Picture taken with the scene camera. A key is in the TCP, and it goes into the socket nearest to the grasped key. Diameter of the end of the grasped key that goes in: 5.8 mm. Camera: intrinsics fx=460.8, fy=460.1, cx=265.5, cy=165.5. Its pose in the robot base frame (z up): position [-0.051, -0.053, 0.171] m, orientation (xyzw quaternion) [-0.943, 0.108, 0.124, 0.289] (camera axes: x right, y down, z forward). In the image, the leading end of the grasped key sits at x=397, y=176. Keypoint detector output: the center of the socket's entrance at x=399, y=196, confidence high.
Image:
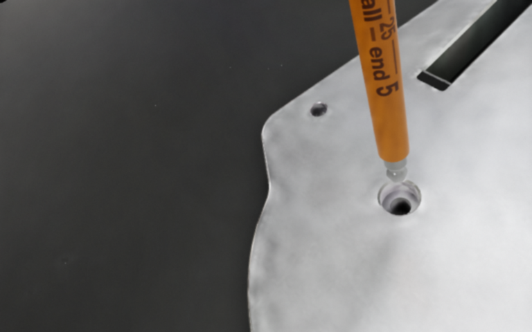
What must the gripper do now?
Swing the key's back end 5° to the near side, pivoting on its bottom. Shift the key 5 mm to the far side. Then guide it straight in.
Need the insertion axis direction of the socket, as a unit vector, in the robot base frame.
[0.00, 0.00, -1.00]
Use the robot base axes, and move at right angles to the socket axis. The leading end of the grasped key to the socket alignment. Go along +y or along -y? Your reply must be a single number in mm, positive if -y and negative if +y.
-5
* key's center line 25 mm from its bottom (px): x=387, y=113
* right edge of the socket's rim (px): x=419, y=194
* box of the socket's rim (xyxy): [379, 180, 419, 214]
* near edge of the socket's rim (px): x=401, y=214
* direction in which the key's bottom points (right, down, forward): [0.30, 0.59, 0.75]
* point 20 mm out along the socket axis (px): x=394, y=163
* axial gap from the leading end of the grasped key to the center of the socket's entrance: 21 mm
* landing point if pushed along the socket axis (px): x=402, y=211
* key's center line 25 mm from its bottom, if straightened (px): x=389, y=120
